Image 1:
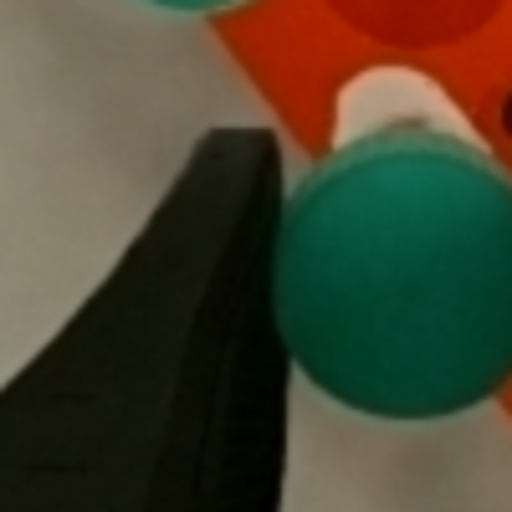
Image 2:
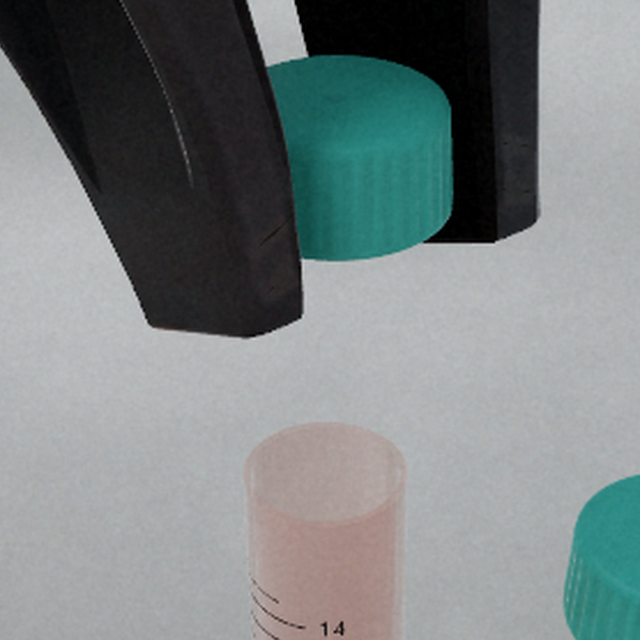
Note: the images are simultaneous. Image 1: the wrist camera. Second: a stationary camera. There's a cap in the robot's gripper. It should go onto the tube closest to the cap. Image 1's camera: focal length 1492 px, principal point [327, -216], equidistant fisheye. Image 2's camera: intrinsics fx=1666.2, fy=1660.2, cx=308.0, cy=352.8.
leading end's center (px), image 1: [408, 261]
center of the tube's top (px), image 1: [416, 194]
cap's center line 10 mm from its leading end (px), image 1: [412, 289]
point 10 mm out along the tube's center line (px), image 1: [420, 211]
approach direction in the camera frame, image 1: [0.02, 0.12, 0.99]
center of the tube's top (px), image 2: [325, 471]
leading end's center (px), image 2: [336, 203]
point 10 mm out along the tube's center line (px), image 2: [325, 392]
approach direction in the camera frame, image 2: [0.01, 0.82, 0.57]
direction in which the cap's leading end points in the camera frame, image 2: [0.01, 0.83, 0.56]
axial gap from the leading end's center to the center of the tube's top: 31 mm
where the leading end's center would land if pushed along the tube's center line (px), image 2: [336, 463]
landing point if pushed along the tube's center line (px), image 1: [399, 198]
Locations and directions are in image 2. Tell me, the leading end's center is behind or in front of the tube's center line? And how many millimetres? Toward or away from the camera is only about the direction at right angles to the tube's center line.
behind, 1 mm
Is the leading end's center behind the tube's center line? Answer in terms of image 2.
yes
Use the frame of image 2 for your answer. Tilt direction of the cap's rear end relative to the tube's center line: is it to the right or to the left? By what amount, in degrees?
0°
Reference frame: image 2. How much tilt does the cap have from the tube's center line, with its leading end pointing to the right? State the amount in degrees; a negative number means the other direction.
0
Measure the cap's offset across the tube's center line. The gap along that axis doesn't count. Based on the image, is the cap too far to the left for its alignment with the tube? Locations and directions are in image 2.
No
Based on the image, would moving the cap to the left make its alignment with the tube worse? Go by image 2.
No
